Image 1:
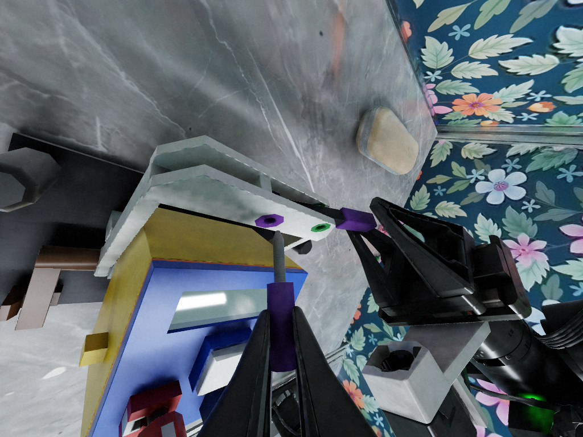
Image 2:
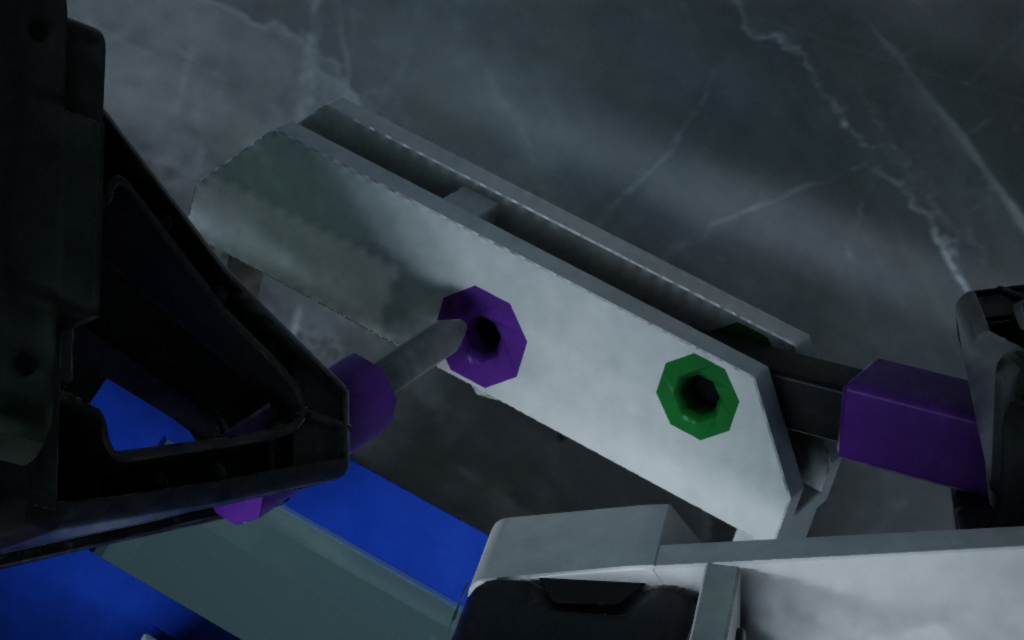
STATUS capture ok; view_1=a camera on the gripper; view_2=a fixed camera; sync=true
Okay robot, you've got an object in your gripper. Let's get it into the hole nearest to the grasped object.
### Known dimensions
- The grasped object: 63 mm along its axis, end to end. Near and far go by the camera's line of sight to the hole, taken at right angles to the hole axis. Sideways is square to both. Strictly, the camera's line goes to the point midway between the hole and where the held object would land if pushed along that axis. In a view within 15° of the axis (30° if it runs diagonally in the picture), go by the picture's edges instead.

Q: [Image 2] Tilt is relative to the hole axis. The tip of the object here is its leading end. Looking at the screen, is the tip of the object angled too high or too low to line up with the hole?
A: Too high
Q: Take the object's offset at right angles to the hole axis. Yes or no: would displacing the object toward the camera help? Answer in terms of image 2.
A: No
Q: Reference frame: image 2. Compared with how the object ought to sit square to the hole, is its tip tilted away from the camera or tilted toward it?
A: Toward it
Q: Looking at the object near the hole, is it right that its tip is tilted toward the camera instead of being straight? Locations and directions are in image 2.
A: Yes
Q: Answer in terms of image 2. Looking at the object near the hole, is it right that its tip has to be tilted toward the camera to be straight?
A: No
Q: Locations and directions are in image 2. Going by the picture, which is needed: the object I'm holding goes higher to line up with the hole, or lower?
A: lower
